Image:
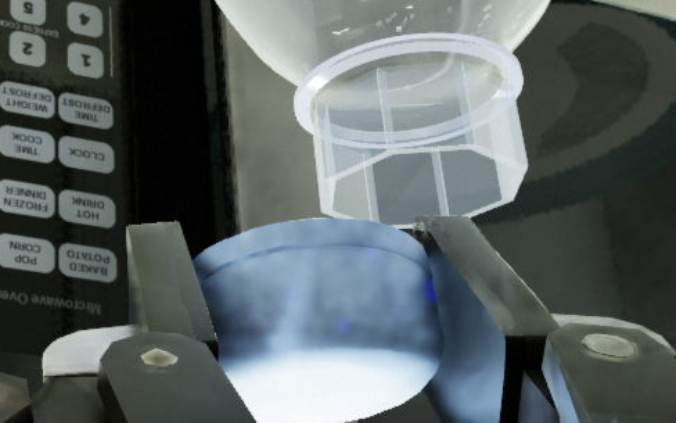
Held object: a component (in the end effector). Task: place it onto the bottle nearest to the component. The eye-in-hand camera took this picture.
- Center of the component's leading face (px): [299, 276]
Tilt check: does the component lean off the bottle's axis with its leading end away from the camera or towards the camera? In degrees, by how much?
Away, 6 deg
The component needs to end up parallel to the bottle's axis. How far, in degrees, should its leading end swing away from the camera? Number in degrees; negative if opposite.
-6
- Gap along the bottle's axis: 10.8 mm
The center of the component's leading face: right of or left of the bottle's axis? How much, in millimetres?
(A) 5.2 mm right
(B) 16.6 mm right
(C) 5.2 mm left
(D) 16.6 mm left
D
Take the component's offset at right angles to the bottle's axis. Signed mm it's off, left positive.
16.6 mm
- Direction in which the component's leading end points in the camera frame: [-0.02, -0.85, 0.53]
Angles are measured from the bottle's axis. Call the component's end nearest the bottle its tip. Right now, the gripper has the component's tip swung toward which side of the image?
Left
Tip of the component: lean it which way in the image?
Right
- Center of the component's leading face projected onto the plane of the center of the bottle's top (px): [293, 202]
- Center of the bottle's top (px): [421, 191]
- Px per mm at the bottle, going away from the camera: 3.1
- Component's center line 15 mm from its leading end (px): [315, 383]
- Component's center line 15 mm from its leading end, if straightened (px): [309, 388]
